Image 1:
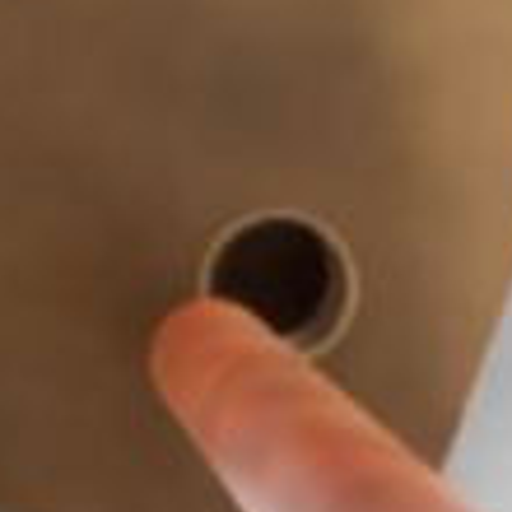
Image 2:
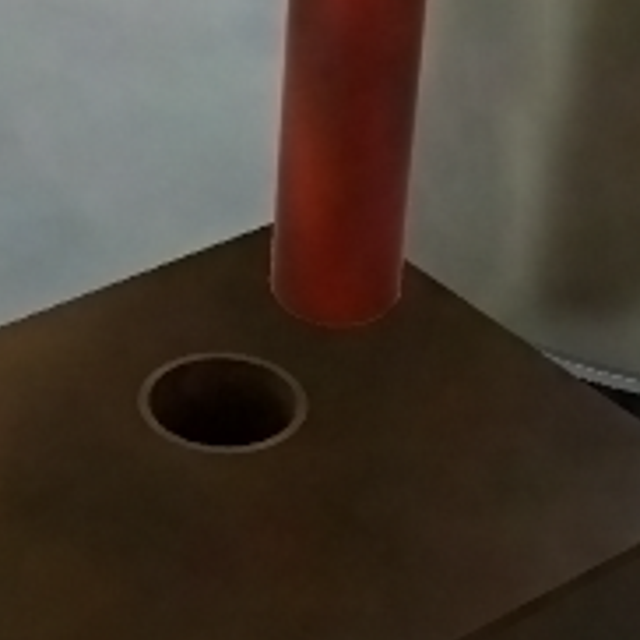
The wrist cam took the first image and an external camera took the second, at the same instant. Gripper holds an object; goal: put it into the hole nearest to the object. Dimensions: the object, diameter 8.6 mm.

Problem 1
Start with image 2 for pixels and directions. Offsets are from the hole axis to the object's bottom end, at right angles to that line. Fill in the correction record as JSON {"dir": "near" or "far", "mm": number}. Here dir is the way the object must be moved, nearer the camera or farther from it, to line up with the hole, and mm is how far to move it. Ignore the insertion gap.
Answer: {"dir": "near", "mm": 0.9}
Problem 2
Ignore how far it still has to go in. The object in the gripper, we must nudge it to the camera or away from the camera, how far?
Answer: To the camera, 0.9 mm.
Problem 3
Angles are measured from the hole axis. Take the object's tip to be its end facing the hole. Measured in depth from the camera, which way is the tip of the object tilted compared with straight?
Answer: Away from the camera
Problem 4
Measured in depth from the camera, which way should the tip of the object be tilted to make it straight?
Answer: Toward the camera
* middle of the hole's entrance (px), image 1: (278, 288)
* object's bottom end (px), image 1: (211, 360)
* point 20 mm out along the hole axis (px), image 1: (311, 317)
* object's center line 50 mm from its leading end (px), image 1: (282, 438)
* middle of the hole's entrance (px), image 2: (223, 401)
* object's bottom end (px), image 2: (334, 290)
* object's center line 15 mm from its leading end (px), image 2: (349, 94)
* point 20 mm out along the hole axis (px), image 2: (237, 143)
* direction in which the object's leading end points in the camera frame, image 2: [-0.06, 0.85, 0.52]
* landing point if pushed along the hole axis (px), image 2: (326, 400)
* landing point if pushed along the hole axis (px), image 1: (200, 345)
